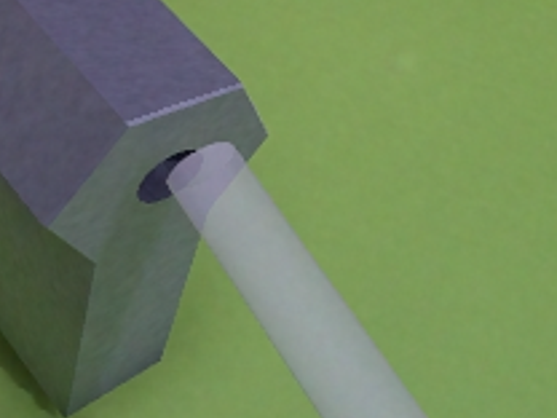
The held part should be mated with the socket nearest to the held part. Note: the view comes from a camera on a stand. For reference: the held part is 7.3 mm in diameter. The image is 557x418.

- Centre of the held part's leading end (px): (201, 166)
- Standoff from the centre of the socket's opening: 0.57 cm
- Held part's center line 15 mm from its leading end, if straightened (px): (288, 262)
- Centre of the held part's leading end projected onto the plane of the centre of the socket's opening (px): (170, 131)
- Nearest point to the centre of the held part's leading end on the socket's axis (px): (200, 209)
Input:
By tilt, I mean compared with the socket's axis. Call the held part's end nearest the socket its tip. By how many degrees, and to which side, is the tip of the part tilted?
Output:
6° to the right
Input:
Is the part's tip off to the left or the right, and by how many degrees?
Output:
The right, 6°
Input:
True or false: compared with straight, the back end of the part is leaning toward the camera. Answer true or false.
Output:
false
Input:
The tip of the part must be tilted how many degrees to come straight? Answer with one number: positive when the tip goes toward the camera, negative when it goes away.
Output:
-3°
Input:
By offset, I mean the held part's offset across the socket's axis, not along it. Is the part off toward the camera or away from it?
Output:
toward
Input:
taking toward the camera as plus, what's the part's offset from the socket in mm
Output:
+7.8 mm
